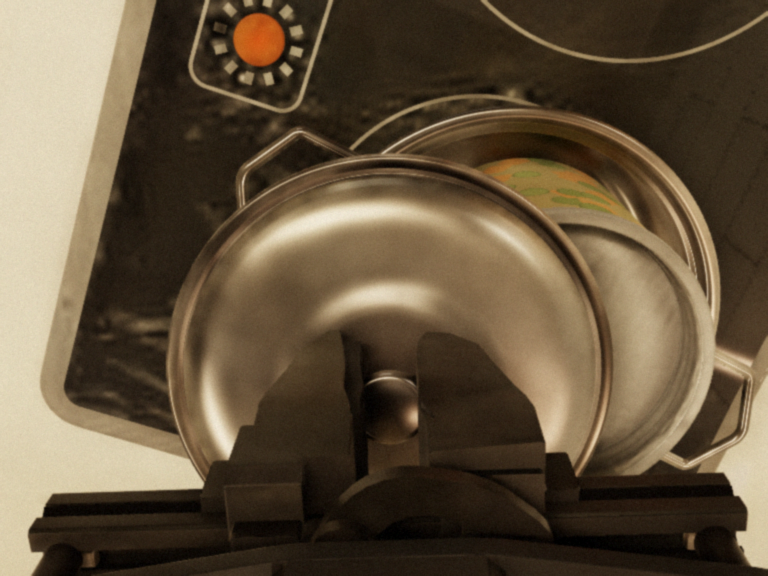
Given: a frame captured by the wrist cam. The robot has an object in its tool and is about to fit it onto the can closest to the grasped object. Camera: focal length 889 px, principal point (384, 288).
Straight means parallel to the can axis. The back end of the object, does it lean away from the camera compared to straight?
No

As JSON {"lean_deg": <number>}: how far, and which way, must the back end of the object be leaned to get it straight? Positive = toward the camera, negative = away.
{"lean_deg": -5}

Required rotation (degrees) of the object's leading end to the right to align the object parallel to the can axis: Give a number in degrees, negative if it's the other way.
+1

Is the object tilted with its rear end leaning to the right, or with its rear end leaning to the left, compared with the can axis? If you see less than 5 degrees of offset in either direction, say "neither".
neither

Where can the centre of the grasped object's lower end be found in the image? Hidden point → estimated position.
(389, 376)

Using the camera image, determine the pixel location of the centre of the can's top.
(555, 365)

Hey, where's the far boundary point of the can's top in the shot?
(580, 500)

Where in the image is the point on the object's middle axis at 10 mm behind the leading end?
(389, 394)

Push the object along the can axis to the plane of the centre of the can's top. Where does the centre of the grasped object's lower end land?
(389, 367)

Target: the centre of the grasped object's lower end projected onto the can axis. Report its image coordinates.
(559, 374)
